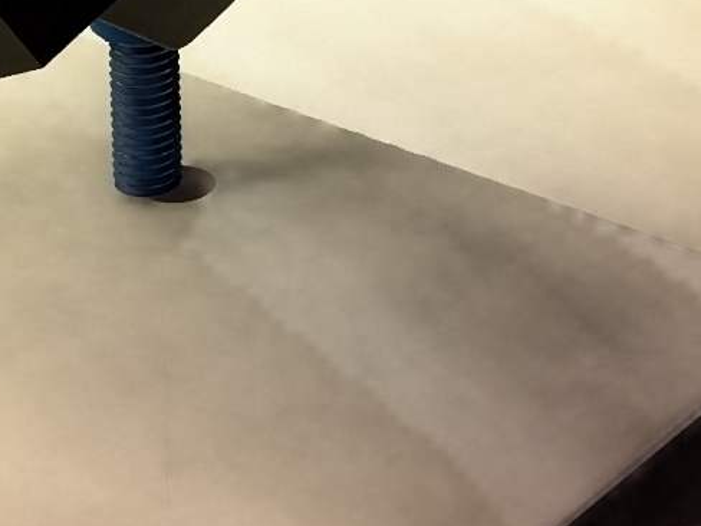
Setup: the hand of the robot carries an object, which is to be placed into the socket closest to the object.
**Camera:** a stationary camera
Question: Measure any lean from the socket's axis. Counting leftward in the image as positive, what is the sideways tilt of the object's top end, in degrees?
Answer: -2°
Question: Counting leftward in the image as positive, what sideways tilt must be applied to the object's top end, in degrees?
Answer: 2°
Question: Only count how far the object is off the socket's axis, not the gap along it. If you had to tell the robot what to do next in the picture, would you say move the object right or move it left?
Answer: I'd say move it right.
